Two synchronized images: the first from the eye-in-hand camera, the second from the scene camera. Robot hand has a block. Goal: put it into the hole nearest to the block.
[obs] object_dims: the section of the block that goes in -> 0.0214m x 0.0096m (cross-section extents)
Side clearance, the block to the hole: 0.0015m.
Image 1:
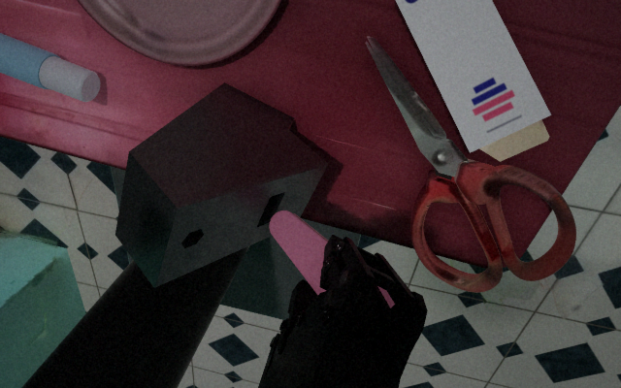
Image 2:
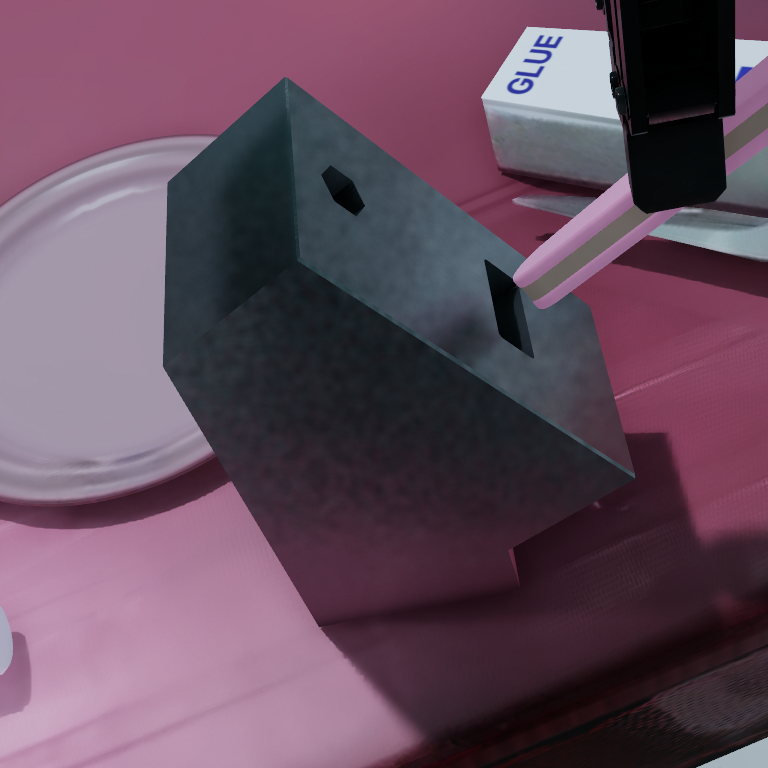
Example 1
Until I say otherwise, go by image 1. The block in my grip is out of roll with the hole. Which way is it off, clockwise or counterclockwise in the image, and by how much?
Clockwise, by 31.2°.
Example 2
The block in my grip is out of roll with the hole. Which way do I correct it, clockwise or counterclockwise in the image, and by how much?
Counterclockwise, by 31.2°.
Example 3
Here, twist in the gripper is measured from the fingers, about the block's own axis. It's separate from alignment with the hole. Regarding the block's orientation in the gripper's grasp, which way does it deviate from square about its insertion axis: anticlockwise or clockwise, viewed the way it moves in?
Clockwise
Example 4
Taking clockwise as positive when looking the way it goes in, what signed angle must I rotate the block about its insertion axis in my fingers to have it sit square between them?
-18.6°
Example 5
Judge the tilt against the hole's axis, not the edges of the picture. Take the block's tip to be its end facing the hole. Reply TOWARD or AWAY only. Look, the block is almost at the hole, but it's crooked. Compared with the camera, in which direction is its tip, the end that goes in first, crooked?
AWAY
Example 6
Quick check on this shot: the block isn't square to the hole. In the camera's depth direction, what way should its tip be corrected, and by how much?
Toward the camera, 3.6°
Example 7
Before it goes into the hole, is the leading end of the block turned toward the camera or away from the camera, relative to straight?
away
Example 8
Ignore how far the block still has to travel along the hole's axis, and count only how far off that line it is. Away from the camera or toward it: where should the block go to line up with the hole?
Away from it
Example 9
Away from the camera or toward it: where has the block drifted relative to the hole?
Toward it
